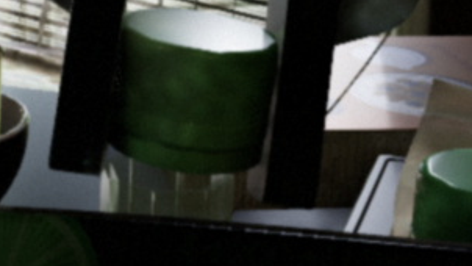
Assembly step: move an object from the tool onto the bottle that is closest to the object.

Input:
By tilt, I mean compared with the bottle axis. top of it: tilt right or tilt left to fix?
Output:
left

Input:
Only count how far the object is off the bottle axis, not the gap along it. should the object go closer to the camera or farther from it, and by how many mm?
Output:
farther from the camera, 2 mm

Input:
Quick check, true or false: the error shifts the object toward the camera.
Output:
True

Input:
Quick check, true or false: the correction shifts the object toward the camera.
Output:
False

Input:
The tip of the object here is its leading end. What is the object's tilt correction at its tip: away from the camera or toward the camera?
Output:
The tip needs 2° toward the camera.

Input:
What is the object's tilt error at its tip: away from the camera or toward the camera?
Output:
The tip is off by 2° away from the camera.

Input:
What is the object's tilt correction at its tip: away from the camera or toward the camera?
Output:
The tip needs 2° toward the camera.

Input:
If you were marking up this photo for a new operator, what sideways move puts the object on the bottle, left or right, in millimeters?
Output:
Left, 2 mm

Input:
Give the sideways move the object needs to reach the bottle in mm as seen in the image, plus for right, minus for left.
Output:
-2 mm

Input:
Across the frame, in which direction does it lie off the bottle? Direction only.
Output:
right
